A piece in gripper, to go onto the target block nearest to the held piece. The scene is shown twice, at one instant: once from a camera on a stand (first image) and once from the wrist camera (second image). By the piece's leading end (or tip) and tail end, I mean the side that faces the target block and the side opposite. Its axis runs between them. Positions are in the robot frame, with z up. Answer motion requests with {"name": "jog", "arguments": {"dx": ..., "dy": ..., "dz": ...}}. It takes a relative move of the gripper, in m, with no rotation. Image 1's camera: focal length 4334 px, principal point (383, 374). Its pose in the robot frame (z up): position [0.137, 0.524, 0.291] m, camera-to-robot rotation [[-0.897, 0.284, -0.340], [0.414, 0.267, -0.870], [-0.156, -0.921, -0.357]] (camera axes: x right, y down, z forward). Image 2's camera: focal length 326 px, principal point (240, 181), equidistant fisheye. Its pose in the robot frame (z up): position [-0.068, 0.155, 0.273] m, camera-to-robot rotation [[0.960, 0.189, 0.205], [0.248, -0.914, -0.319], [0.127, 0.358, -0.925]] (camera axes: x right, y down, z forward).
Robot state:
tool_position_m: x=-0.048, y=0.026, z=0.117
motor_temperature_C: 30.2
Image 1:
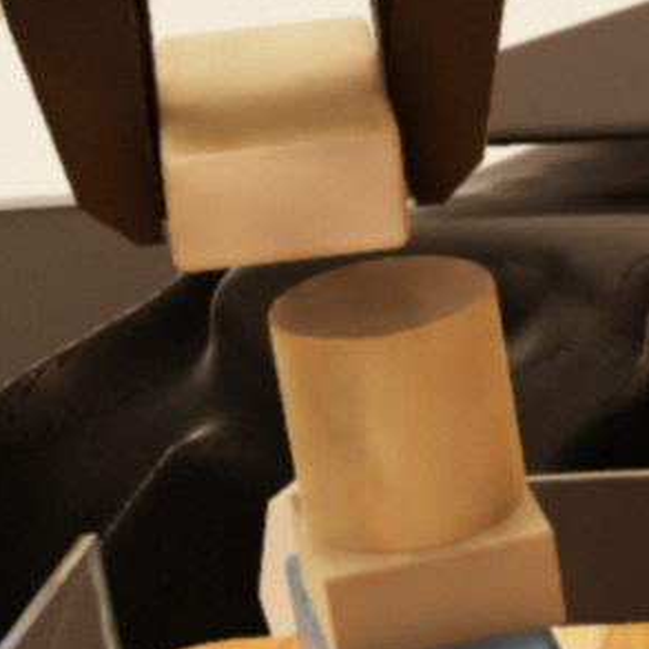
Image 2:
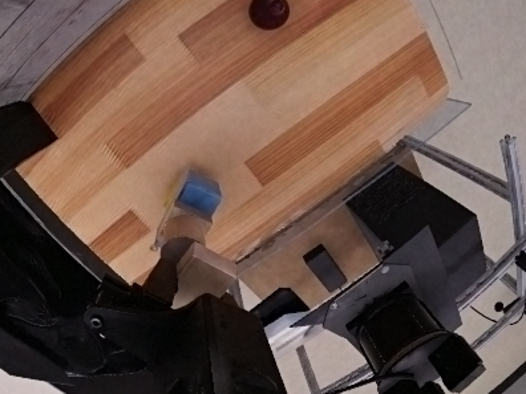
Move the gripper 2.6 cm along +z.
{"name": "jog", "arguments": {"dx": 0.000, "dy": 0.000, "dz": 0.026}}
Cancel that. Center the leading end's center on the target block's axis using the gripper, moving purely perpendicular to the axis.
{"name": "jog", "arguments": {"dx": -0.006, "dy": 0.013, "dz": 0.000}}
